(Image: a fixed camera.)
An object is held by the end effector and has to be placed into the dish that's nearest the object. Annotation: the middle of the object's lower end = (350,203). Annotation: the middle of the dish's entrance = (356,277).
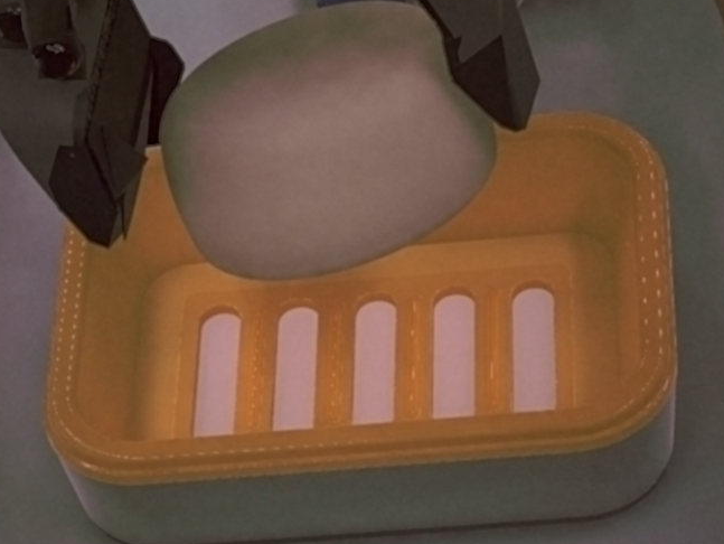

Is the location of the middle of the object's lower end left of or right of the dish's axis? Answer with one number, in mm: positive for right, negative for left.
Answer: 1.9
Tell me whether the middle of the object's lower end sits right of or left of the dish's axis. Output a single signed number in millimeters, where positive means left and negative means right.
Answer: -1.9
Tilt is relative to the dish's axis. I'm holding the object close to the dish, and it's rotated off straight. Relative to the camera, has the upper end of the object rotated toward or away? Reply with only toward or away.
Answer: away
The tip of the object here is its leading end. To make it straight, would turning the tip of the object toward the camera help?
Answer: No
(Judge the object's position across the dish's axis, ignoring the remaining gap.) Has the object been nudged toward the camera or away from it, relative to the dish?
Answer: Away from it
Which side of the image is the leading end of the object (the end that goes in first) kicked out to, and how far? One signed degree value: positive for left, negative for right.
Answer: -8°
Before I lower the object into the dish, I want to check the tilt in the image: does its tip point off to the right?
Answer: Yes
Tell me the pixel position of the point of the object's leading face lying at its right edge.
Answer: (496,153)
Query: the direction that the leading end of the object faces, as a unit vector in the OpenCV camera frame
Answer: [0.31, 0.85, 0.43]
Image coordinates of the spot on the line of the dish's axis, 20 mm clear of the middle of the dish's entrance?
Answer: (342,211)
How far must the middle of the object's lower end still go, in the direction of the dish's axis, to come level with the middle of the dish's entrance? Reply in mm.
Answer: 17.8 mm
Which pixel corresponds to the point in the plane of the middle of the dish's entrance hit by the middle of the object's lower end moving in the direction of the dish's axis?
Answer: (362,262)
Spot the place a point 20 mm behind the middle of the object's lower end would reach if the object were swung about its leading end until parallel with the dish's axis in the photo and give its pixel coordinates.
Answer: (335,134)
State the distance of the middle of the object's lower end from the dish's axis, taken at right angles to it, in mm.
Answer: 4.6
